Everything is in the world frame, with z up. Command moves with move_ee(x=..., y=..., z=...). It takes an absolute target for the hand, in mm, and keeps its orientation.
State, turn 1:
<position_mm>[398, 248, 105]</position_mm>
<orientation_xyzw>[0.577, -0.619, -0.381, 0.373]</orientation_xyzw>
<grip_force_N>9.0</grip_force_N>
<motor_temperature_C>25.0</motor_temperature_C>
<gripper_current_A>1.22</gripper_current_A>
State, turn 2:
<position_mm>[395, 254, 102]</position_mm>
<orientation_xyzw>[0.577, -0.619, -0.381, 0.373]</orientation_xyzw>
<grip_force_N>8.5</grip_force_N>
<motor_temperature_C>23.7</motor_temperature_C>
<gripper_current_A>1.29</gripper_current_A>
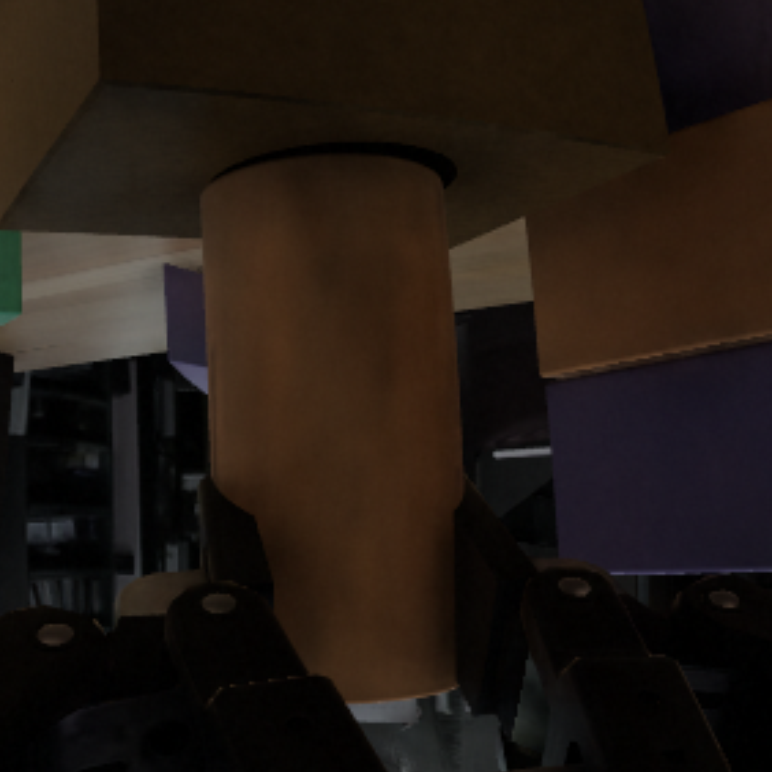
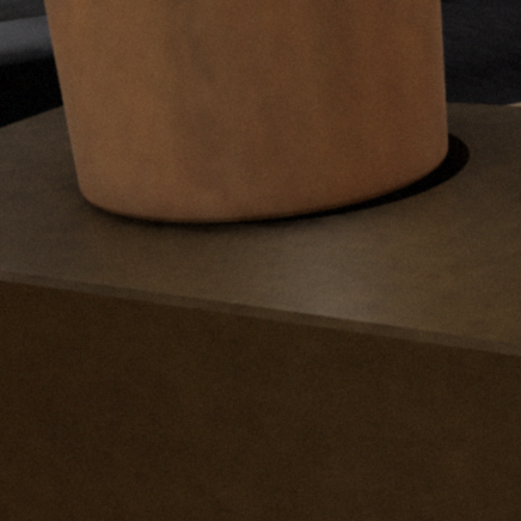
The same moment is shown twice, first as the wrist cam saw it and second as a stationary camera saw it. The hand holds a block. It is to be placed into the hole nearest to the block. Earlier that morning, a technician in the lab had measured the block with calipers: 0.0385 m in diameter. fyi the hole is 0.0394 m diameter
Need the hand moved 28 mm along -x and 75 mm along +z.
move_ee(x=367, y=254, z=177)
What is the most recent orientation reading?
[0.577, -0.619, -0.381, 0.373]
